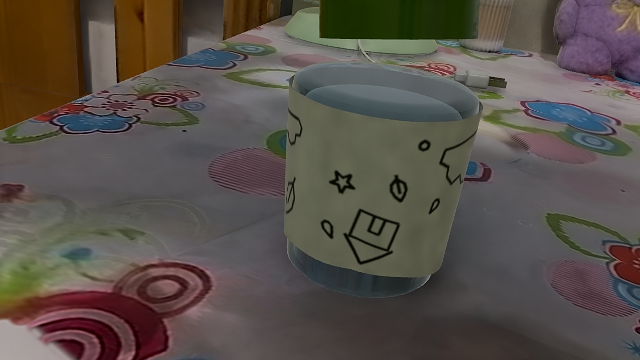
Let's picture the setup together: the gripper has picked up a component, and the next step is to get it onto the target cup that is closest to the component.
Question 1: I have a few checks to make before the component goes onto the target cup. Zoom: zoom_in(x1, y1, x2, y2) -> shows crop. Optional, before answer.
zoom_in(250, 0, 560, 310)
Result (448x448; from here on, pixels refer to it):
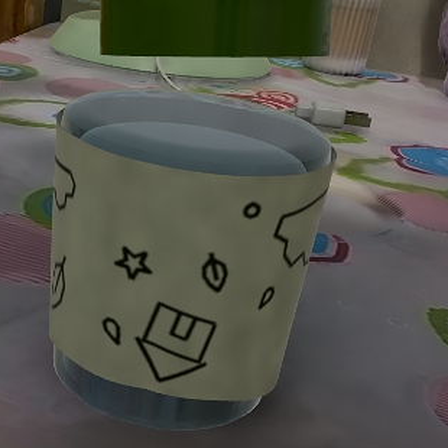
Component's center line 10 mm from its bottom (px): [214, 9]
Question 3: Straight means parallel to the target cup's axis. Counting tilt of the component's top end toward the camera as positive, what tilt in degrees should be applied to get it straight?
8°
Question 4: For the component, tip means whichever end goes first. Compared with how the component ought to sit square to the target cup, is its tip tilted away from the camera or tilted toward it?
Toward it
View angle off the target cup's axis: 77°
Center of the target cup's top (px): [197, 117]
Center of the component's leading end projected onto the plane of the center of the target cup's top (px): [202, 121]
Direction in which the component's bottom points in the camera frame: [0.00, 0.97, 0.26]
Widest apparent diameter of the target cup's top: 262 px
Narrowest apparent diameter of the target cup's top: 62 px
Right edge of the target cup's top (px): [329, 136]
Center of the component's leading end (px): [212, 54]
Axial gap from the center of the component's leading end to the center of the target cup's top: 15.7 mm
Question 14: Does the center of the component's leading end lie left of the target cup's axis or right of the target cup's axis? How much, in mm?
Right, 1.2 mm
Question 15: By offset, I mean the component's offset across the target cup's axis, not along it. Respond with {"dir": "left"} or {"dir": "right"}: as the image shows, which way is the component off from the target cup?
{"dir": "right"}
